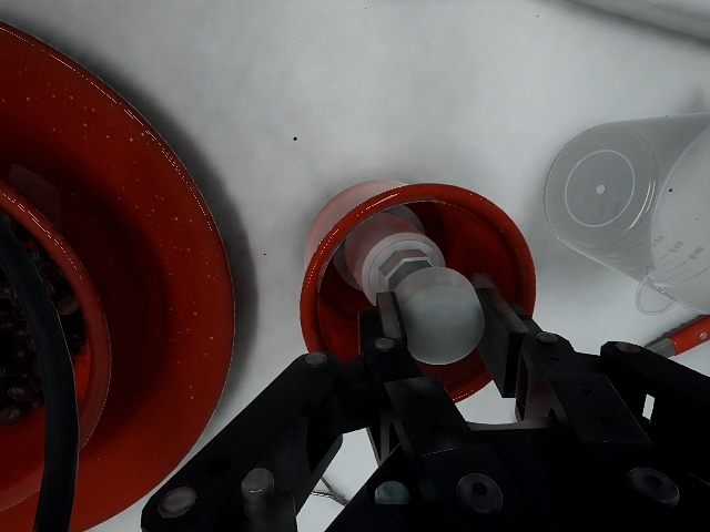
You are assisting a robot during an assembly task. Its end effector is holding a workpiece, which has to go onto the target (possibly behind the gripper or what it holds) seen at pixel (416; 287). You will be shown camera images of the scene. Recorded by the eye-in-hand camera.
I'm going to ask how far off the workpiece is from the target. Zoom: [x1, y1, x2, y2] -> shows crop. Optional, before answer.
[340, 240, 500, 400]
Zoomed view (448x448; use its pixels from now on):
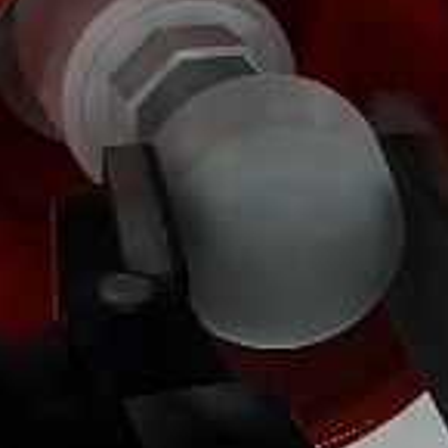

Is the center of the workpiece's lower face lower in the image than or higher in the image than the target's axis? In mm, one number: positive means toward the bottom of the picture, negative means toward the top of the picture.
2.3

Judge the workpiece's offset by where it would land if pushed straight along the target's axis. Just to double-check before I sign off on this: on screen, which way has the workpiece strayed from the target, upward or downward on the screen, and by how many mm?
Downward, 2.3 mm

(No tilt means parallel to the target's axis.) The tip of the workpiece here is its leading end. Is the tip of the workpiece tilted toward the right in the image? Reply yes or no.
yes

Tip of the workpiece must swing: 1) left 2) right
1

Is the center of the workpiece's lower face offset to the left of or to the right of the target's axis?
Right

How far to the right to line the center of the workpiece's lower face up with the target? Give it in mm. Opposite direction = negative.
-1.4

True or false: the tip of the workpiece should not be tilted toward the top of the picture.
True

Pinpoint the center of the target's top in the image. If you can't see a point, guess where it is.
[213, 132]

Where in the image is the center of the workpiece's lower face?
[261, 190]

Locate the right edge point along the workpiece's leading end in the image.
[383, 190]

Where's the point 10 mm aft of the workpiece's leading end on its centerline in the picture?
[276, 226]

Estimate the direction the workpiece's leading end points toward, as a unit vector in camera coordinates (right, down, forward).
[-0.03, -0.35, 0.94]

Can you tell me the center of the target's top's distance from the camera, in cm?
18.5 cm

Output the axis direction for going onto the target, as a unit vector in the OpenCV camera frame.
[-0.17, -0.28, 0.95]

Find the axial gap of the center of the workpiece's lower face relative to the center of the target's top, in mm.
16.9

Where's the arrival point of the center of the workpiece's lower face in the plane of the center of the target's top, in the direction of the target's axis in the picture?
[222, 146]

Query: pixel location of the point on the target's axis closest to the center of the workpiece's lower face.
[251, 174]
